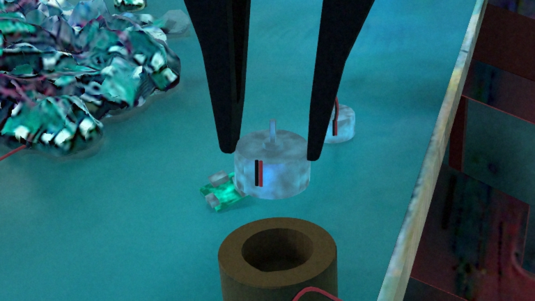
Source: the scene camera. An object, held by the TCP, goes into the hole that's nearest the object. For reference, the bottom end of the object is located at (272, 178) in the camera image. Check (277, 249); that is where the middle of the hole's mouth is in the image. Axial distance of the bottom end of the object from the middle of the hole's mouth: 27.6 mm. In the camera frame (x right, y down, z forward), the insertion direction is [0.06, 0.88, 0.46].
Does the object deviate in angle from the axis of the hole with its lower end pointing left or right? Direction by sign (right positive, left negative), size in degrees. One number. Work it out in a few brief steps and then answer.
Lower end at (272, 178)
20 mm back along its center line: (272, 122)
If it were straight, that would be at (268, 122)
The difference has a component of 4.6 px right
At about 3.28 px/mm, that's 4.6 / 3.28 = 1.4 mm
Its rear end leans asin(1.4 / 20) = 4° that way, so its lower end points left
Answer: -4

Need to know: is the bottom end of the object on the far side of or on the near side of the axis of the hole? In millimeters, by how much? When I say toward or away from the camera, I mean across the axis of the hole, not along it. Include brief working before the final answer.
Lower end at (272, 178), hole at (277, 249)
Gap along the axis ≈ 27.6 mm
Pushed straight in, it lands at (277, 249)
Its miss has a component of 0.6 px to the near side
Scale that way ≈ 1.75 px/mm
Offset = 0.6 / 1.75 = 0.3 mm
Answer: 0.3 mm to the near side

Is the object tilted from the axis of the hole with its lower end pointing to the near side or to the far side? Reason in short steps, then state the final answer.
If it were straight, the object would be seen about 60° from end-on
It's seen about 58° from end-on
Its rear end leans 60 - 58 = 2° to the near side, so its lower end points to the far side
Answer: Far side
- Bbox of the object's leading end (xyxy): [234, 159, 309, 199]
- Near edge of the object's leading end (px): (273, 199)
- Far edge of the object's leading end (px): (270, 159)
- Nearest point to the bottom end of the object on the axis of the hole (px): (272, 178)
